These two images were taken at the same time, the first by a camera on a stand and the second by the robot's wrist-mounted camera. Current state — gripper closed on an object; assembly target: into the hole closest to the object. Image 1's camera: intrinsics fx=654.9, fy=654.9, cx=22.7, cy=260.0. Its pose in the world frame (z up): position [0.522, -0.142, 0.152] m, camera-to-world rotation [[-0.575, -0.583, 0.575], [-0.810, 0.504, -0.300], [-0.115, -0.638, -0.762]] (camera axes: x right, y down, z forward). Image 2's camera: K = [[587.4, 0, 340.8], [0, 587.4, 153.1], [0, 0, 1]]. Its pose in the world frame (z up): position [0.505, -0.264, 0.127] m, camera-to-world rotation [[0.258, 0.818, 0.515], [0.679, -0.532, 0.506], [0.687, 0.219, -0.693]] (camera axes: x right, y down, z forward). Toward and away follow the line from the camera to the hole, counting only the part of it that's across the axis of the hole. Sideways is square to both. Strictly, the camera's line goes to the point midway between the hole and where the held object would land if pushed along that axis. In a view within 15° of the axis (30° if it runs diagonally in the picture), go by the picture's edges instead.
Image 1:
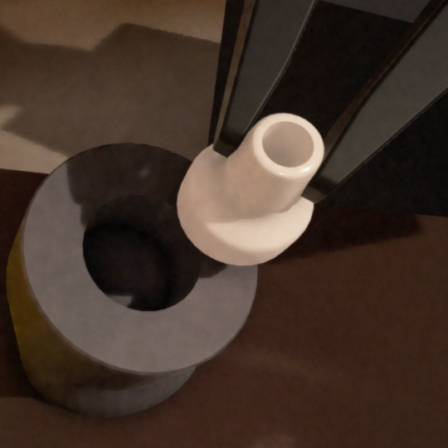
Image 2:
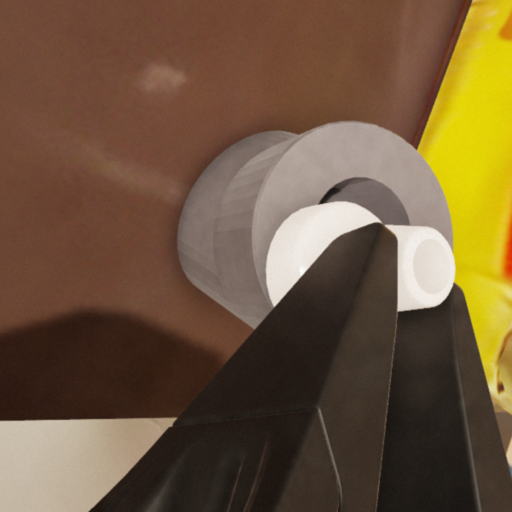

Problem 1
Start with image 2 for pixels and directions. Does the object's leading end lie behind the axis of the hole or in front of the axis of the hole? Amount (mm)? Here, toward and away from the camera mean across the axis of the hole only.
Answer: 16.9 mm in front
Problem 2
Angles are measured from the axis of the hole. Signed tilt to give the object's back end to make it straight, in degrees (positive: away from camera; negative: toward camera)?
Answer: -10°
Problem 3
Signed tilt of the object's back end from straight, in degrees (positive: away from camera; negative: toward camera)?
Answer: +10°
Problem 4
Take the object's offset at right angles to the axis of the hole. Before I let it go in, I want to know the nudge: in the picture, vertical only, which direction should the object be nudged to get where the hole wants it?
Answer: Up
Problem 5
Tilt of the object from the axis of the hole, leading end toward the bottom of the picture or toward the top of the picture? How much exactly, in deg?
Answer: 1° down
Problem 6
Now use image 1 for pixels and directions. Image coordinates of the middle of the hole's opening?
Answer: (142, 251)
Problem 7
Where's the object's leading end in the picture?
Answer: (236, 209)
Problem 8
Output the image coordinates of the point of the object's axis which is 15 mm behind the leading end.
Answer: (261, 178)
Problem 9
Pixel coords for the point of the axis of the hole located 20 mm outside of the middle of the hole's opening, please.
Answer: (177, 215)
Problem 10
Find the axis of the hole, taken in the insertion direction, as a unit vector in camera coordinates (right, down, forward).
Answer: [-0.15, 0.32, 0.94]
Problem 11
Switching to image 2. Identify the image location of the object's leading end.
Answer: (319, 270)
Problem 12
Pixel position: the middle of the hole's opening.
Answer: (364, 236)
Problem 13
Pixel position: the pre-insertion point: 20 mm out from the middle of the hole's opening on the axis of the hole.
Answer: (419, 231)
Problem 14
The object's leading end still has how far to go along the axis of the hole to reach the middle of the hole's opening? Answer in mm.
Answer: 10.2 mm
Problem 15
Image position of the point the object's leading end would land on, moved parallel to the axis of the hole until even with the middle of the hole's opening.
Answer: (295, 270)
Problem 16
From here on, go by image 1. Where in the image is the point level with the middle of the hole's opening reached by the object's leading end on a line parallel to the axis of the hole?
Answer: (215, 227)
